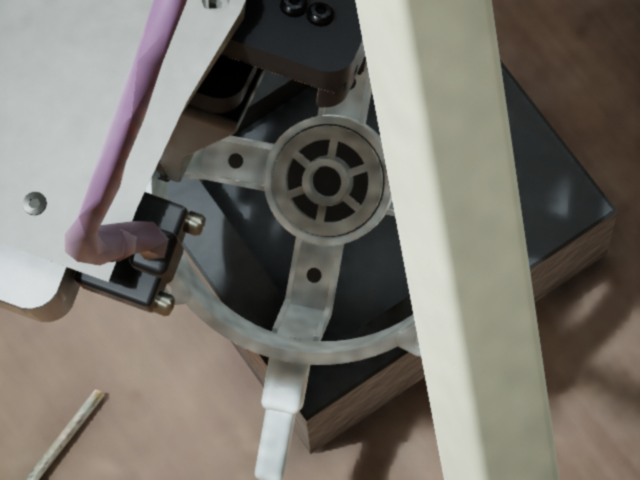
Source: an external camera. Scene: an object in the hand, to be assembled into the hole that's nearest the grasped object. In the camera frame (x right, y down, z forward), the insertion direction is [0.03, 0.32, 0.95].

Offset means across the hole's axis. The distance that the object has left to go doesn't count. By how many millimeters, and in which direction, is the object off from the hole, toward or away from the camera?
7.8 mm toward the camera

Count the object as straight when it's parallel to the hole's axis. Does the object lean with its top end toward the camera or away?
toward

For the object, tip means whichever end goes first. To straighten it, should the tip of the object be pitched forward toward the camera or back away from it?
The tip should be pitched forward toward the camera.

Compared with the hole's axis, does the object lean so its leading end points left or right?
right

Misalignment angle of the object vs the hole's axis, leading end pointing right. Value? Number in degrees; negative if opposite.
8

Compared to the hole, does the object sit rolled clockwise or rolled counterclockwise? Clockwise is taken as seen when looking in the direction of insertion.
clockwise

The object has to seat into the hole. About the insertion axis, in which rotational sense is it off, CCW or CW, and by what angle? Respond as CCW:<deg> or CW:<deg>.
CW:2

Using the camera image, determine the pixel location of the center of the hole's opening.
[356, 181]

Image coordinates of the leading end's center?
[332, 178]

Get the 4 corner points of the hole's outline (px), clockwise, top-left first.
[179, 152], [387, 17], [535, 210], [323, 352]

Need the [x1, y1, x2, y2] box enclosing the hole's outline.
[179, 17, 535, 352]

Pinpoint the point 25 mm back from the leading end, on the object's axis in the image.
[317, 185]

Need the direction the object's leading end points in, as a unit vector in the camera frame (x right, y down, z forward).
[0.15, -0.10, 0.98]

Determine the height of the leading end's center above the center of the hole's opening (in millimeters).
24.6 mm

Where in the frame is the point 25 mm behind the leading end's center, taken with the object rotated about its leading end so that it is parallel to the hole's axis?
[330, 144]

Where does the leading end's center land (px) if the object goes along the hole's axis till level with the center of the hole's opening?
[334, 210]
